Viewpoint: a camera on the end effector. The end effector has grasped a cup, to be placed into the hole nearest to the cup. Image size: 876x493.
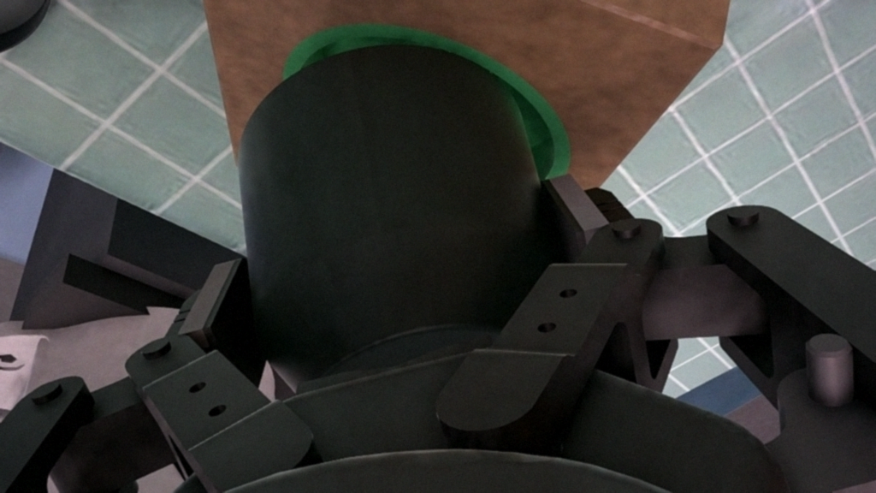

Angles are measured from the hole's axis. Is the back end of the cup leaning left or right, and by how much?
Right, 22°
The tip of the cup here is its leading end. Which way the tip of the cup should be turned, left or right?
It should be turned to the right.
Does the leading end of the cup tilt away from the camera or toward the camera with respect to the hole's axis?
away
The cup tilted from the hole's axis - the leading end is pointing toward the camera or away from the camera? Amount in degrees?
away, 21°
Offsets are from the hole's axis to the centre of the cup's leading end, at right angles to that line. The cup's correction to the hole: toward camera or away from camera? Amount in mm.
Away from camera, 10.2 mm.
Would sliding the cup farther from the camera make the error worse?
No
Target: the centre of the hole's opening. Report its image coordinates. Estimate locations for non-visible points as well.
(423, 130)
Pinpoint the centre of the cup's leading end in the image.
(385, 164)
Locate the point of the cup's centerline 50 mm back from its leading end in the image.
(414, 320)
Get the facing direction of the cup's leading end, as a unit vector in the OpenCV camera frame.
[-0.18, -0.77, 0.61]
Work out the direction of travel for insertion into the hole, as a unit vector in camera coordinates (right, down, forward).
[0.29, -0.88, 0.39]
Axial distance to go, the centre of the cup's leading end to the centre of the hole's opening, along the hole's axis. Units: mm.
20.2 mm
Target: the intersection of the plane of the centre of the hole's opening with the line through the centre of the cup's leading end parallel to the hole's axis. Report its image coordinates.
(408, 104)
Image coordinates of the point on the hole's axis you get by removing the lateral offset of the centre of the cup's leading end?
(402, 189)
